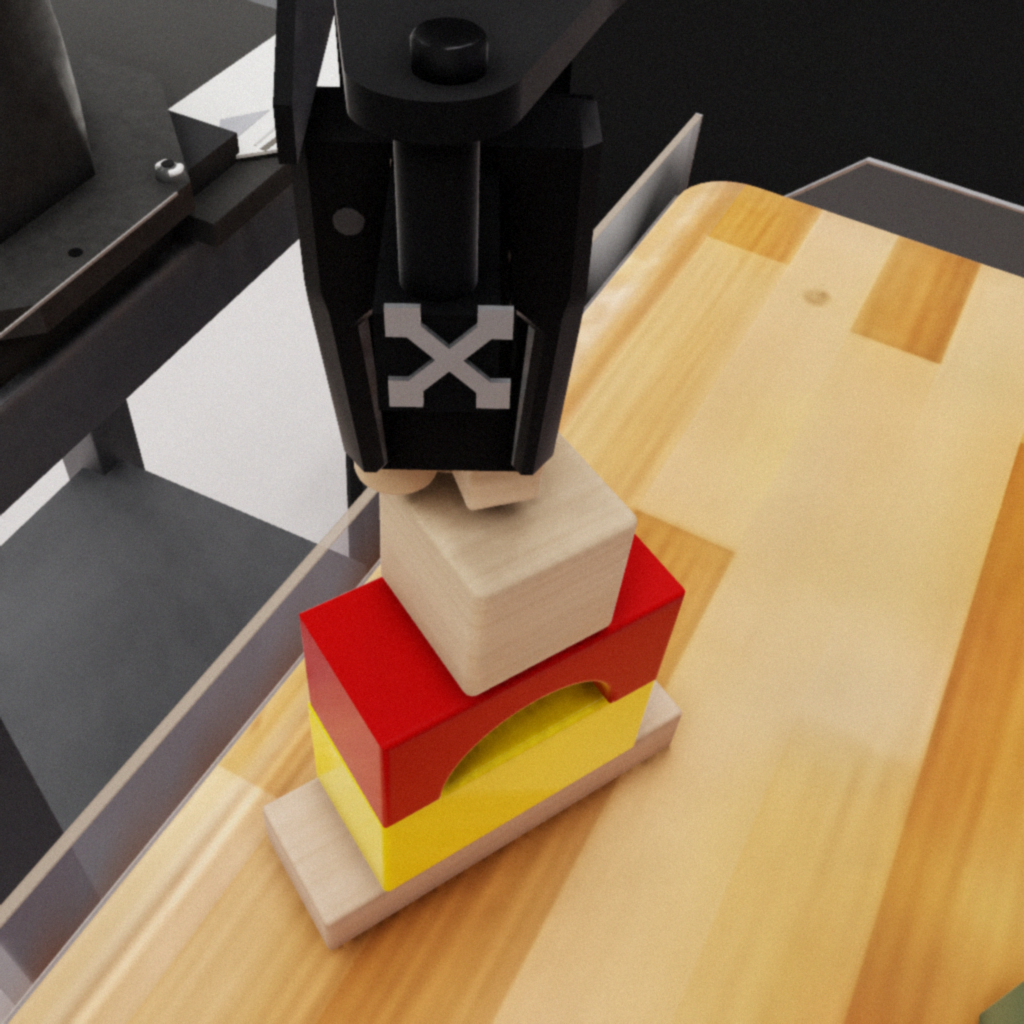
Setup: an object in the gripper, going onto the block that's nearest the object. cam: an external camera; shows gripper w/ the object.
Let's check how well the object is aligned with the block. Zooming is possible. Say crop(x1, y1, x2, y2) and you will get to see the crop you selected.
crop(160, 230, 750, 820)
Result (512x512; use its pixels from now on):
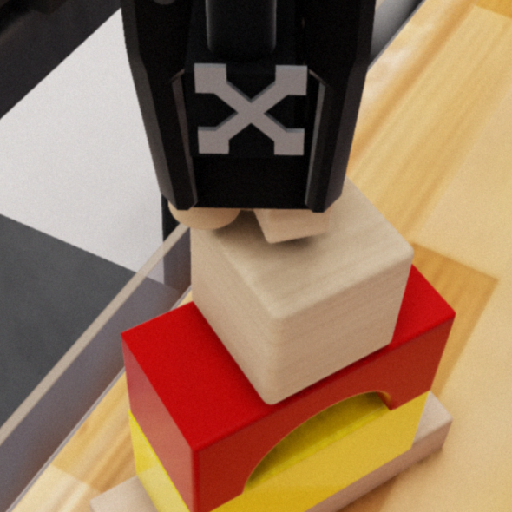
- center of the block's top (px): (301, 223)
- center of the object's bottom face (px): (247, 185)
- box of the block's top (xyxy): [186, 145, 418, 316]
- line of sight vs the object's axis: 47°
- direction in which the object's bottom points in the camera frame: [-0.09, 0.68, 0.72]
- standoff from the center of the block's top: 3 mm
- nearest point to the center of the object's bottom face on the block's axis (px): (302, 211)
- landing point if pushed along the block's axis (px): (247, 198)
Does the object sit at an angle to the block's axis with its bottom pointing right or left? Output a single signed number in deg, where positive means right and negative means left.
-1
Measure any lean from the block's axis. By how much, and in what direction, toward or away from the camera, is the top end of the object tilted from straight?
2° away from the camera
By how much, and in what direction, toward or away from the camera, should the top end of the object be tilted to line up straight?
2° toward the camera
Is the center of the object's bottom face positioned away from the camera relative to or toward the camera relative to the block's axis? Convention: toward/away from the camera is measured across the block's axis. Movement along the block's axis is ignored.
away
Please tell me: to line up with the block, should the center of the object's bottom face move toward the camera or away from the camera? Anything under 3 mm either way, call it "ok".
toward
